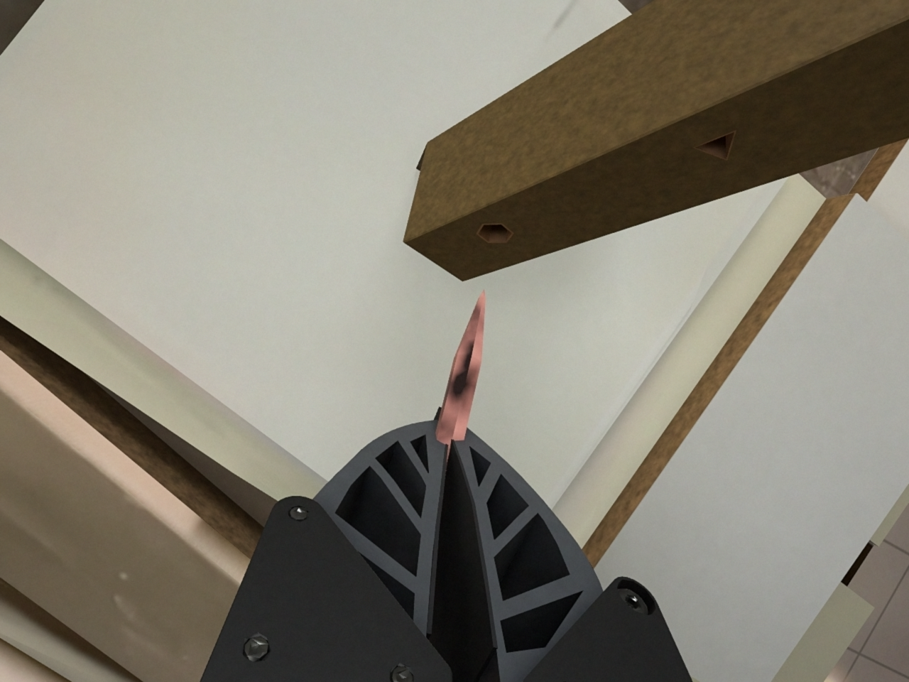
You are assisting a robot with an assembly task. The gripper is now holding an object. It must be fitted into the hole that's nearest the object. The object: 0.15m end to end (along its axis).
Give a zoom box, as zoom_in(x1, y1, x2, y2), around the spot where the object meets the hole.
zoom_in(400, 180, 610, 390)
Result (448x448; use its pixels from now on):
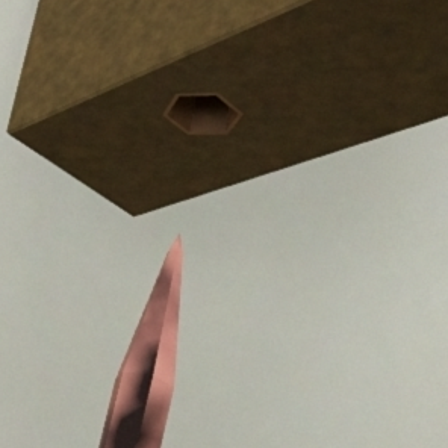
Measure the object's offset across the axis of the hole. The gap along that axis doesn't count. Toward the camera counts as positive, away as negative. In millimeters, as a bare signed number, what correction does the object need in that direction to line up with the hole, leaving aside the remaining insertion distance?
-2
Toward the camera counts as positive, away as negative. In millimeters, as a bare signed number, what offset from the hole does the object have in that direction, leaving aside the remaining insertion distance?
2
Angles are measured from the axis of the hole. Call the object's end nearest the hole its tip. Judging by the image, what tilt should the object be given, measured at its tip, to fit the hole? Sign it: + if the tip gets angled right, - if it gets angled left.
-3°
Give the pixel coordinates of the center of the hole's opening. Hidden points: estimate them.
[202, 114]
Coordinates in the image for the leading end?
[180, 232]
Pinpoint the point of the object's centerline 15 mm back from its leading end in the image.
[153, 344]
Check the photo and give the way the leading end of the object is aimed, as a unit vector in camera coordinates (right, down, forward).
[0.23, -0.91, 0.35]
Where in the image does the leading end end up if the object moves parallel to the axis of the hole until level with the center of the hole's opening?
[202, 104]
